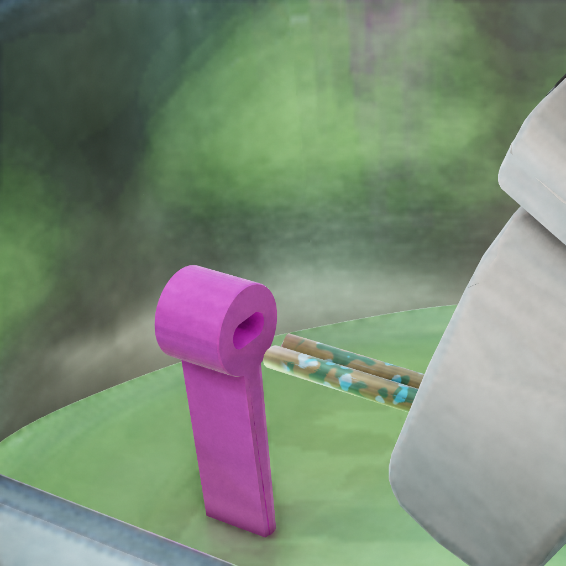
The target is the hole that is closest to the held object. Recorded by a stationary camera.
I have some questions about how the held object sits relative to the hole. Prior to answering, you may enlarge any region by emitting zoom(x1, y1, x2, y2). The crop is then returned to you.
zoom(130, 230, 410, 510)
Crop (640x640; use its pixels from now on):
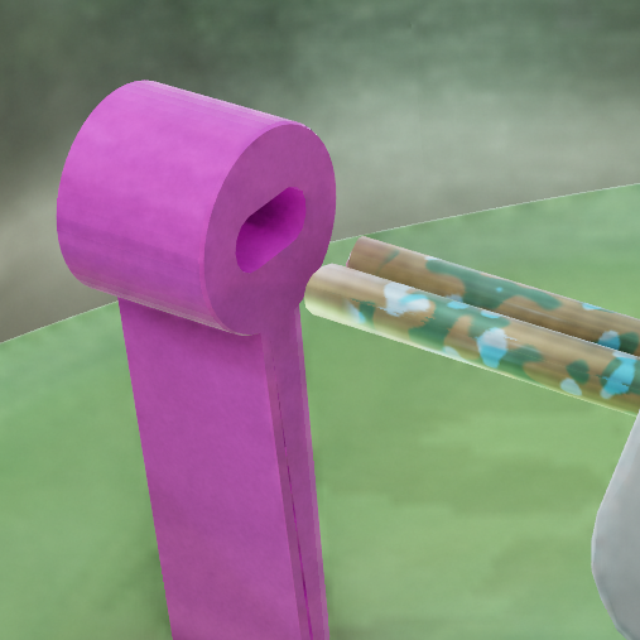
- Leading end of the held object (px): [333, 273]
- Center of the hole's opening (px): [271, 229]
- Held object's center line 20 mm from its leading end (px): [463, 313]
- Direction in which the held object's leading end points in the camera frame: [-0.80, -0.23, 0.56]
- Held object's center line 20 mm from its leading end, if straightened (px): [463, 313]
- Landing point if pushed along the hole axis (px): [240, 245]

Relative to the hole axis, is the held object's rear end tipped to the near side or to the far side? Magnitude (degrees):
0°

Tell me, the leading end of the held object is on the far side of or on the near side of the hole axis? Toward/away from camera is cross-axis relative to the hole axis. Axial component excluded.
Near side

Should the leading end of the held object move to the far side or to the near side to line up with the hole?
Far side

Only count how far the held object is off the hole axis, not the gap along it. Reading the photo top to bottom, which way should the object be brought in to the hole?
Toward the top
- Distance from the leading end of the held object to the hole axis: 6.4 mm
